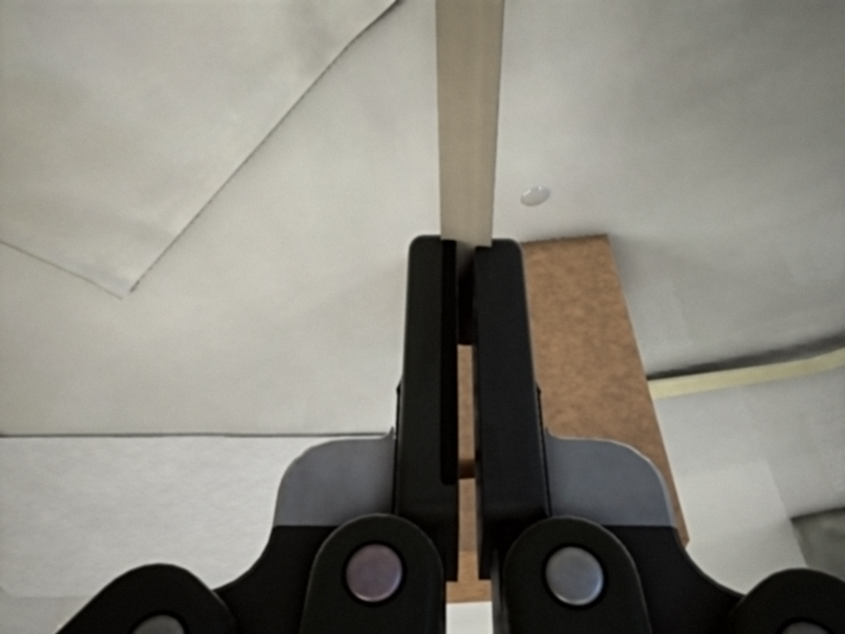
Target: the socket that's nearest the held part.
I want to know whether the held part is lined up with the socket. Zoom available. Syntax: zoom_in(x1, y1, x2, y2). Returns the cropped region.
zoom_in(220, 170, 670, 620)
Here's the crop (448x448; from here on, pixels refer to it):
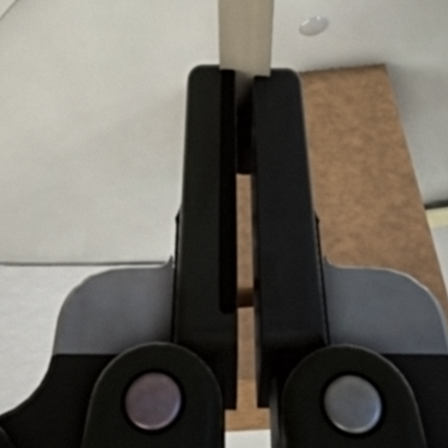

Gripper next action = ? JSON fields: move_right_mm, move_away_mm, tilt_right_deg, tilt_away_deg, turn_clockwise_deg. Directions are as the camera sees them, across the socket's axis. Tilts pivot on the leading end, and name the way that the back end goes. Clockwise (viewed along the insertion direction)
{"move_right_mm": -1.0, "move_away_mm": 4.2, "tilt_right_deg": -5, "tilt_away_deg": -3, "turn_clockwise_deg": -9}

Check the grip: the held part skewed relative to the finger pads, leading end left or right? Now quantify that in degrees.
0 deg

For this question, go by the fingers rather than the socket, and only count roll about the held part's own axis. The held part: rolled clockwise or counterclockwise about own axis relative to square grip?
clockwise
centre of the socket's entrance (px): (252, 294)
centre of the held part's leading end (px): (243, 172)
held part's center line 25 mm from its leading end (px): (245, 46)
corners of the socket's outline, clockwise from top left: (226, 284), (277, 281), (279, 305), (228, 309)
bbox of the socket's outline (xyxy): [226, 281, 279, 309]
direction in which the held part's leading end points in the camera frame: [0.03, 0.66, 0.75]
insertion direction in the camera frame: [0.12, 0.62, 0.78]
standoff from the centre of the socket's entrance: 51 mm
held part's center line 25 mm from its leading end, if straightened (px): (229, 54)
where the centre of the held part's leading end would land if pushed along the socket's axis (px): (259, 312)
